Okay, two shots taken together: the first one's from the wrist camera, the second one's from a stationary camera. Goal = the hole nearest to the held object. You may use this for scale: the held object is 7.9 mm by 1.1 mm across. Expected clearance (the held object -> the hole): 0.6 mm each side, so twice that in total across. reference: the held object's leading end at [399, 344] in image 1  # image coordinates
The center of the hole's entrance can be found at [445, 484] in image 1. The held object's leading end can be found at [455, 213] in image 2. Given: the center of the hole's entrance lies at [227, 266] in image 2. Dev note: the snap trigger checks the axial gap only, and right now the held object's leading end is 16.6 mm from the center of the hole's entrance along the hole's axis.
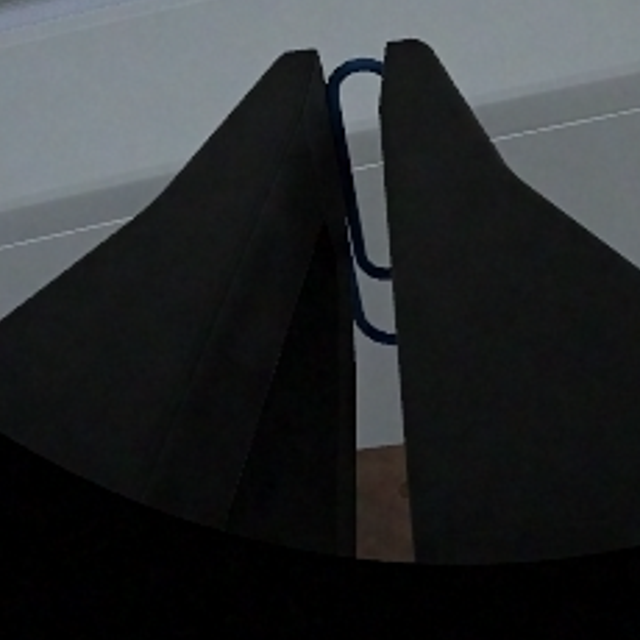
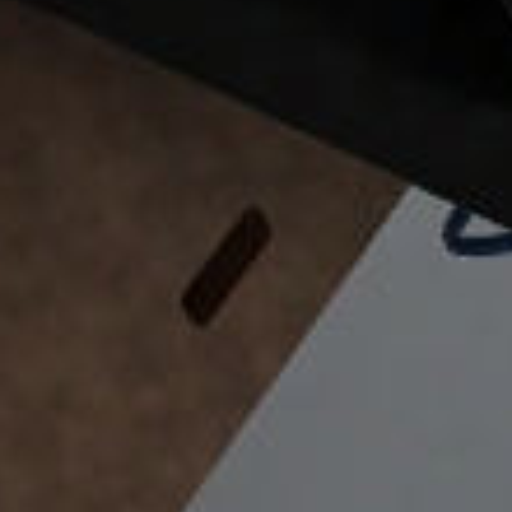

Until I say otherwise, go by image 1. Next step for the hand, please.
Tilt the held object's back end 6° to the left, pivoting on its leading end. Then slide it straight in.
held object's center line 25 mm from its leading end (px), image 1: [358, 92]
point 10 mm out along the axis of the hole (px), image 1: [421, 403]
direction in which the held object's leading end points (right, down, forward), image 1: [0.11, 0.81, 0.58]
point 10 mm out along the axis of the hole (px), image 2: [355, 236]
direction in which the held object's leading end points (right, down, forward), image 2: [-0.66, 0.06, 0.74]
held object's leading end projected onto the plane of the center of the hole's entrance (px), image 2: [234, 264]
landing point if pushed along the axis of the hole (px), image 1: [440, 483]
